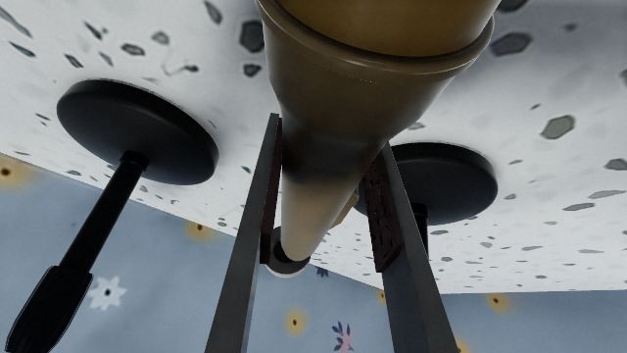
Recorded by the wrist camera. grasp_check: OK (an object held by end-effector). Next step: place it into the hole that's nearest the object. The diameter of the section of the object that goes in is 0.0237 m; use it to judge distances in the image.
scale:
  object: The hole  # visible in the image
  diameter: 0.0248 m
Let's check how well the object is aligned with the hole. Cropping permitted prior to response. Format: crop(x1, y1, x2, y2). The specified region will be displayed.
crop(240, 200, 340, 300)
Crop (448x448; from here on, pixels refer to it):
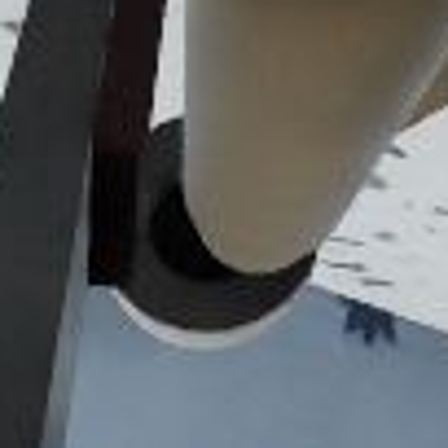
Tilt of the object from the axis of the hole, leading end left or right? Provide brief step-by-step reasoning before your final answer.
Leading end at (256, 213)
50 mm back along its center line: (284, 124)
If it were straight, that would be at (264, 118)
The difference has a component of 20.2 px right
At about 6.54 px/mm, that's 20.2 / 6.54 = 3.1 mm
Its back end leans asin(3.1 / 50) = 4° that way, so its leading end points left
So: left
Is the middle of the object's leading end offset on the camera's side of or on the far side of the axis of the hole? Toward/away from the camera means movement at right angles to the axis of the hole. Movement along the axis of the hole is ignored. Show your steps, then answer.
Leading end at (256, 213), hole at (210, 217)
Gap along the axis ≈ 11.6 mm
Pushed straight in, it lands at (255, 230)
Its miss has a component of 13.6 px towards the camera
Scale that way ≈ 5.09 px/mm
Offset = 13.6 / 5.09 = 2.7 mm
So: camera's side
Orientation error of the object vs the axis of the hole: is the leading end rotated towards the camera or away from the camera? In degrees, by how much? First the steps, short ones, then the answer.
If it were straight, the object would be seen about 16° from end-on
It's seen about 16° from end-on
Its back end leans 16 - 16 = 0°
So: 0°
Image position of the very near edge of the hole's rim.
(207, 281)
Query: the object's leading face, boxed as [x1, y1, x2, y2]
[195, 154, 316, 275]
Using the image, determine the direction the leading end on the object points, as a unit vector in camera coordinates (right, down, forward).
[-0.14, 0.49, 0.86]
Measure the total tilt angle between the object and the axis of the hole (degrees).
4°
